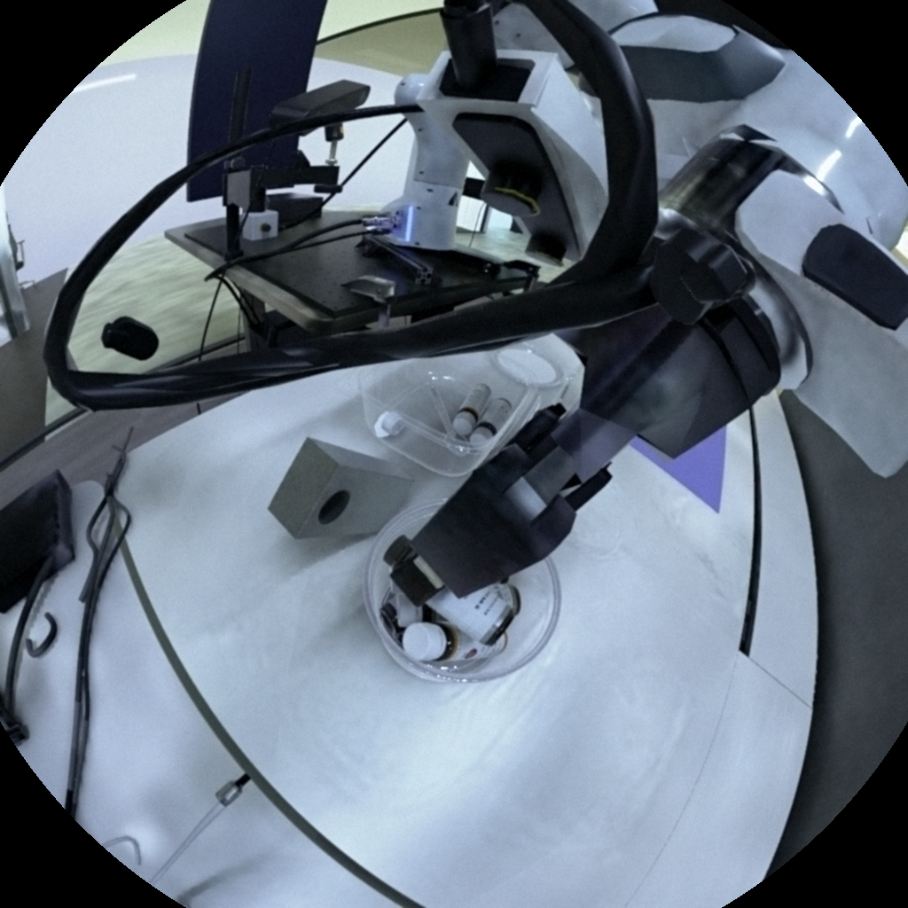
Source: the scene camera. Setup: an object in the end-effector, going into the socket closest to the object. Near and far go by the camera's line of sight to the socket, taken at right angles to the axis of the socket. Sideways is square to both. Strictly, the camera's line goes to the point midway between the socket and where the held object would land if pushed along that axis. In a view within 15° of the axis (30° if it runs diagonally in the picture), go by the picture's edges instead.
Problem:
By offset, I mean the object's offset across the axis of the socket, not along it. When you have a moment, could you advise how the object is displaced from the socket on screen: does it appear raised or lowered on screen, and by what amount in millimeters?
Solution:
Raised, 4.6 mm
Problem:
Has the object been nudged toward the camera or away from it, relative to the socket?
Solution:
Toward it
